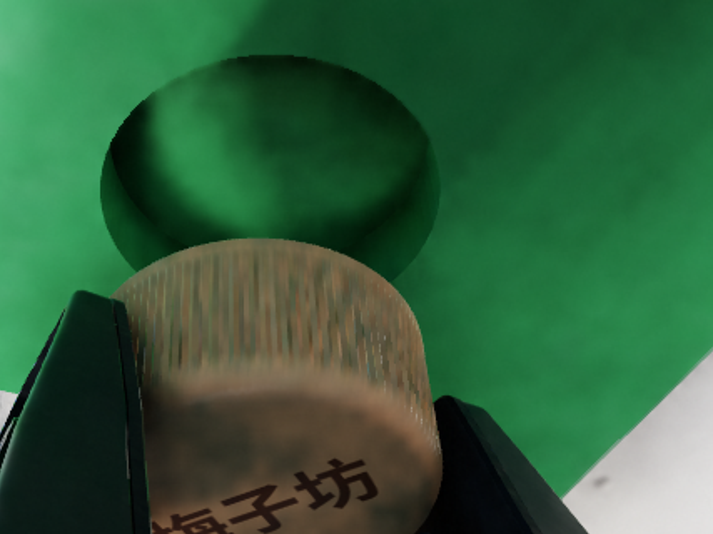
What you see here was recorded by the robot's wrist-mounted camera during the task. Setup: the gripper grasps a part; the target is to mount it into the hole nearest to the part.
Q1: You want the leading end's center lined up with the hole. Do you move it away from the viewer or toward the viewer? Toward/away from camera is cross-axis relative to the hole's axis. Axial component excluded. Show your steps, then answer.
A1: Leading end at (255, 366), hole at (271, 204)
Gap along the axis ≈ 15.3 mm
Pushed straight in, it lands at (254, 252)
Its miss has a component of 47.3 px away from the viewer
Scale that way ≈ 7.82 px/mm
Offset = 47.3 / 7.82 = 6.0 mm
Answer: toward

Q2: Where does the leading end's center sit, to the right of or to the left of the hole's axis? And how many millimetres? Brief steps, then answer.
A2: Leading end at (255, 366), hole at (271, 204)
Gap along the axis ≈ 15.3 mm
Pushed straight in, it lands at (254, 252)
Its miss has a component of 17.6 px to the left
Scale that way ≈ 10.24 px/mm
Offset = 17.6 / 10.24 = 1.7 mm
Answer: left, 1.7 mm

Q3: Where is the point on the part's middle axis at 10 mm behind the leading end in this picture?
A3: (258, 453)

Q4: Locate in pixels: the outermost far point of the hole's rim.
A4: (272, 322)

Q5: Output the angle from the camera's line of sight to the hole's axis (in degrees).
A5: 39°

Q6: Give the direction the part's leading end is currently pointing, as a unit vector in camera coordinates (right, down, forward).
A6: [-0.05, -0.71, 0.70]

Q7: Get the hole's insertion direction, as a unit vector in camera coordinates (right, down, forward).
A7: [-0.03, -0.73, 0.68]

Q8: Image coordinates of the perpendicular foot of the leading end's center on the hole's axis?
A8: (274, 318)
